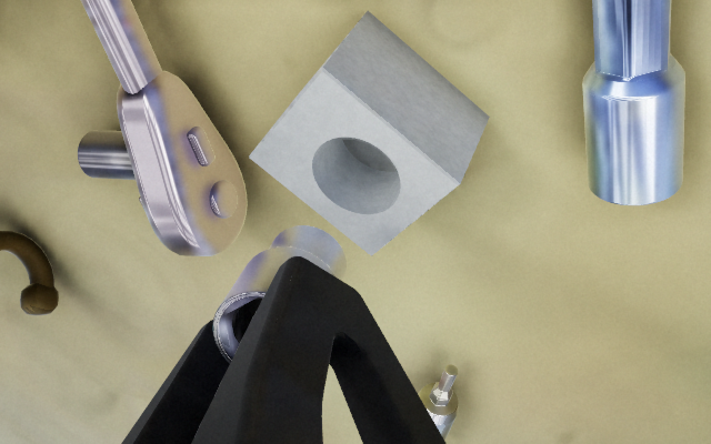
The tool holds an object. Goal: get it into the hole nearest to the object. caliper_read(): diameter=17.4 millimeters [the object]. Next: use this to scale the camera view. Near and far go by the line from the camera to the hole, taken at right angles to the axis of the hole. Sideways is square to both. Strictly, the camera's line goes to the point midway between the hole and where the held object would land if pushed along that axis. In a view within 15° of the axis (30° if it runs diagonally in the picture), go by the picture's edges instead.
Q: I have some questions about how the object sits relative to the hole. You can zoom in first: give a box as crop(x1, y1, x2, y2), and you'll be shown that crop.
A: crop(190, 130, 460, 400)
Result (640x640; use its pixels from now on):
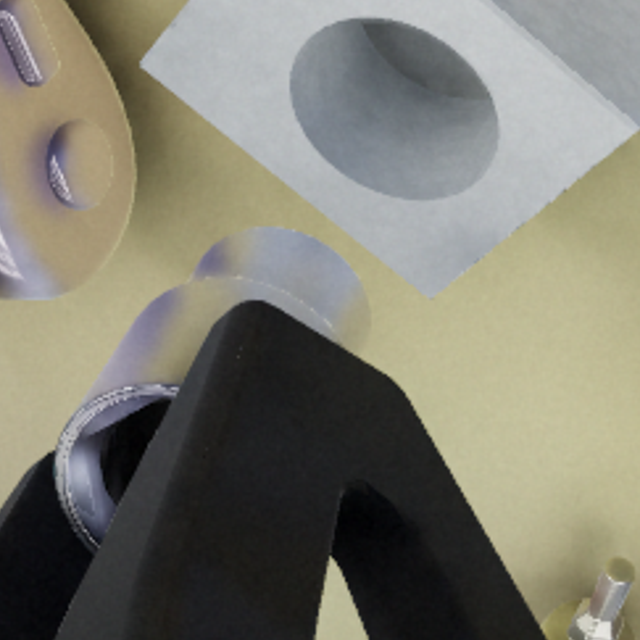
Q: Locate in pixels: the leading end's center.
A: (281, 308)
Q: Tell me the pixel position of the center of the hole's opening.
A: (392, 112)
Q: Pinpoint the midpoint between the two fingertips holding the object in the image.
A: (213, 420)
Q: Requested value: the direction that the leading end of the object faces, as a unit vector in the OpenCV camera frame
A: [0.22, -0.46, 0.86]
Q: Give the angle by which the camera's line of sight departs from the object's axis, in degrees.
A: 34 deg
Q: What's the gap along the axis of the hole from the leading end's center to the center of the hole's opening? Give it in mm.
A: 19 mm
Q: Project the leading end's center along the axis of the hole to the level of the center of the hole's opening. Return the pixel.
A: (370, 159)
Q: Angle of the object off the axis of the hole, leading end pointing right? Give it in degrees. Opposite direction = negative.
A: -2
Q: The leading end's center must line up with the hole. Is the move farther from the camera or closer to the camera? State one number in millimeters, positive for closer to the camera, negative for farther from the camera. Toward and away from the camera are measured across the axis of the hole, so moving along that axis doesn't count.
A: 6
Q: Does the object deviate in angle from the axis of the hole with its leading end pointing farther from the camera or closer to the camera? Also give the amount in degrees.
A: Farther, 15 deg
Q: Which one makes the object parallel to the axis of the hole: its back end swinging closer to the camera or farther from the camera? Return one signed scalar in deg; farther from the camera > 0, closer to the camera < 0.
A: 15
